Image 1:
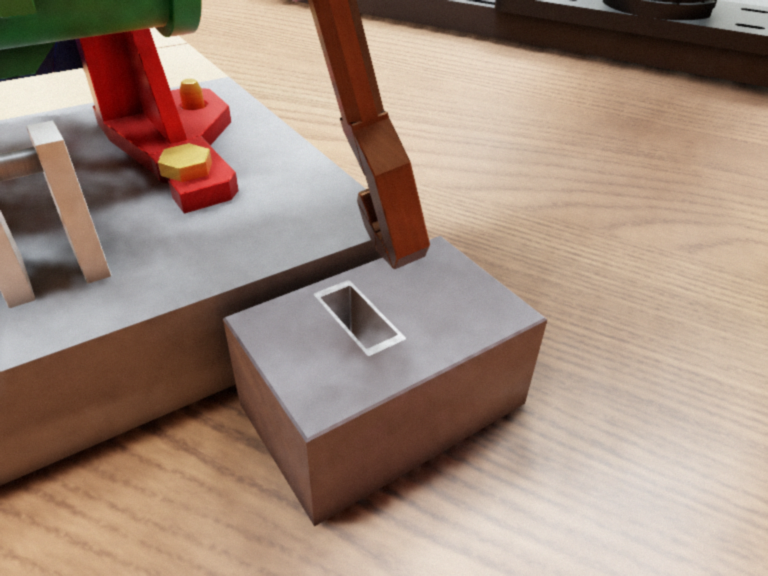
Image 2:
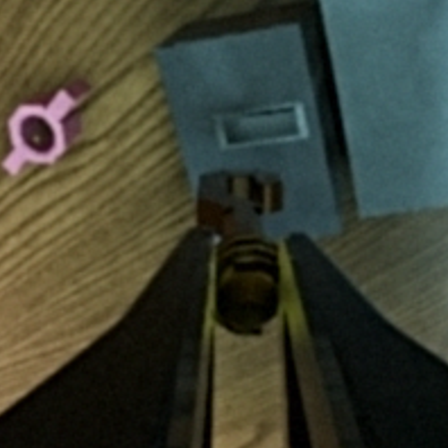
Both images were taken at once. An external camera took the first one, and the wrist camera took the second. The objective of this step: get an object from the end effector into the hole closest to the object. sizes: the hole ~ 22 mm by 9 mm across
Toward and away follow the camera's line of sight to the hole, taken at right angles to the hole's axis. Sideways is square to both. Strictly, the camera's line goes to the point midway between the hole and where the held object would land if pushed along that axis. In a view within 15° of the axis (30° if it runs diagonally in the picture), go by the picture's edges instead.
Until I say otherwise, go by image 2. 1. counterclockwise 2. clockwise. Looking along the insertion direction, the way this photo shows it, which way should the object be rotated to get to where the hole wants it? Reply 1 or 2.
1
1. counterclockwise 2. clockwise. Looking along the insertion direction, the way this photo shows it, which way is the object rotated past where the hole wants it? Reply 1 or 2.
2
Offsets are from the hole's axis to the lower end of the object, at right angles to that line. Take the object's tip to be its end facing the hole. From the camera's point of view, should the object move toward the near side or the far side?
Toward the near side.
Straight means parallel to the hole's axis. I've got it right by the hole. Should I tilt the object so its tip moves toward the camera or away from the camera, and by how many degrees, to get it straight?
Tip toward the camera, 16°
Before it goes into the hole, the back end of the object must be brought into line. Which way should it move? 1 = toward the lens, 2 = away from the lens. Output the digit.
2
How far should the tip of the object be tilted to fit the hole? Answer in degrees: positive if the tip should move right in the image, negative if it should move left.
+7°
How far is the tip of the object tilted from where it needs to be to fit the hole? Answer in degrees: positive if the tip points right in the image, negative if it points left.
-7°
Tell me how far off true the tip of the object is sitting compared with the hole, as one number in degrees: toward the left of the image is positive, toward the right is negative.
7°
